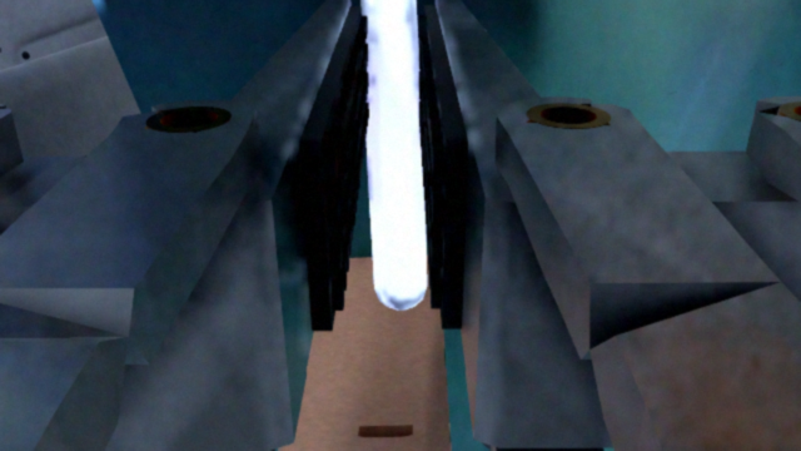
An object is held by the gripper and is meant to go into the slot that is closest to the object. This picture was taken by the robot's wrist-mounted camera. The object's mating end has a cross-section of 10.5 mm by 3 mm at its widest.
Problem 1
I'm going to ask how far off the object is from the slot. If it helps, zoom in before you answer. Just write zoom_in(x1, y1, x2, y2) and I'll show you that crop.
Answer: zoom_in(240, 51, 640, 451)
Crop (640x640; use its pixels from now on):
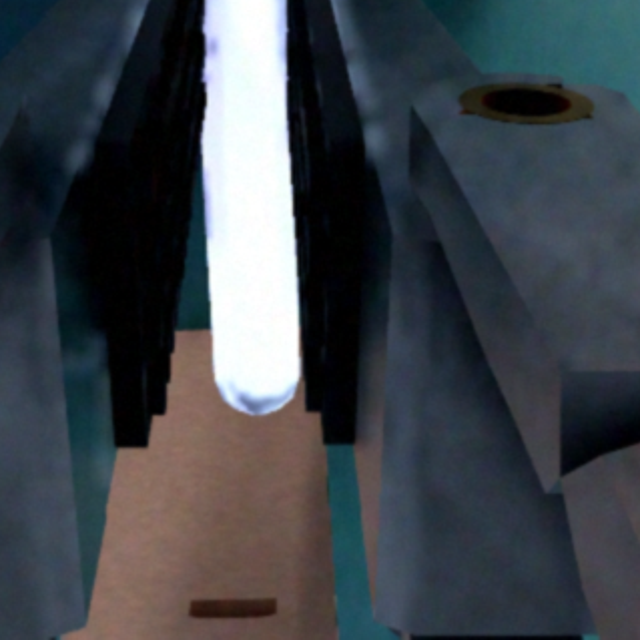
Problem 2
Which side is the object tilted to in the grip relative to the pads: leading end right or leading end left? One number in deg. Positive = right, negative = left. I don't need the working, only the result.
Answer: 2
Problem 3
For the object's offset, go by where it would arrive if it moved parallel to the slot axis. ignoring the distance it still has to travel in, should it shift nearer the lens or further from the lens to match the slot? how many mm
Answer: nearer the lens, 2.1 mm
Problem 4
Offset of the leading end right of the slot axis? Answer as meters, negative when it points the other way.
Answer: 0.0047
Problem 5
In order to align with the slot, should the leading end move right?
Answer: no
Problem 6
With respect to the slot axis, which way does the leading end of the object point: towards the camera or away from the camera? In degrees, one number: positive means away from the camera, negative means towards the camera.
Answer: -9
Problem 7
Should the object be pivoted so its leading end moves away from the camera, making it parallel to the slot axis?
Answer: yes
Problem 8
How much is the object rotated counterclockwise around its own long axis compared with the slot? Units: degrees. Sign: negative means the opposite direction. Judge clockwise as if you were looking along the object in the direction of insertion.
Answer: 2
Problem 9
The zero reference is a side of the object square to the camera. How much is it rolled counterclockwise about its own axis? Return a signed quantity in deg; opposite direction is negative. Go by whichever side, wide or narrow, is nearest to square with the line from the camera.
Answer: -1
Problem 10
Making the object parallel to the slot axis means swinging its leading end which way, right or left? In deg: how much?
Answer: right, 1°
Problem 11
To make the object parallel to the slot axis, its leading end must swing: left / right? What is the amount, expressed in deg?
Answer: right, 1°
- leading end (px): (258, 411)
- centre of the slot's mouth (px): (232, 608)
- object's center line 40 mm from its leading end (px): (244, 82)
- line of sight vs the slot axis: 53°
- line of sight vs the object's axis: 70°
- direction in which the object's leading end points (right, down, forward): [0.04, 0.97, 0.23]
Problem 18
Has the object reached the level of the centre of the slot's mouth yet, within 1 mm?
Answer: no
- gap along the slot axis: 0.0275 m
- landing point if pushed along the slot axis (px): (268, 596)
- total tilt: 9°
